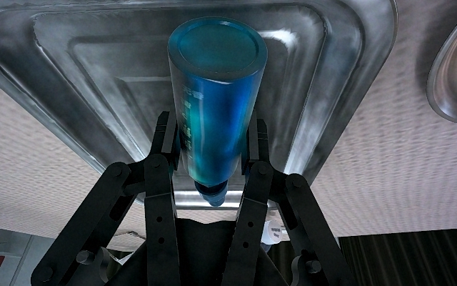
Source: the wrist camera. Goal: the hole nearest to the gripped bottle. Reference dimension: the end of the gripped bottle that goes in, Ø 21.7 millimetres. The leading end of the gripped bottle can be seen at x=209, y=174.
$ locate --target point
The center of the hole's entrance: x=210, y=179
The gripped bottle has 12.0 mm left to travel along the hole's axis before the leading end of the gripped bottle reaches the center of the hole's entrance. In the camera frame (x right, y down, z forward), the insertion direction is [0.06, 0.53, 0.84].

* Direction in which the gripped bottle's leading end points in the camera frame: [-0.09, 0.52, 0.85]
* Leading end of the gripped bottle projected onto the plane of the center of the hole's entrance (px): x=211, y=180

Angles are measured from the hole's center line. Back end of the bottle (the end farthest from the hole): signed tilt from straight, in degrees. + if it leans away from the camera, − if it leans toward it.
-3°

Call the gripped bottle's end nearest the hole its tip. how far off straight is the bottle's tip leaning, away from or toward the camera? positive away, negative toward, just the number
+3°

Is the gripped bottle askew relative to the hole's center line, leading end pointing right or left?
Left
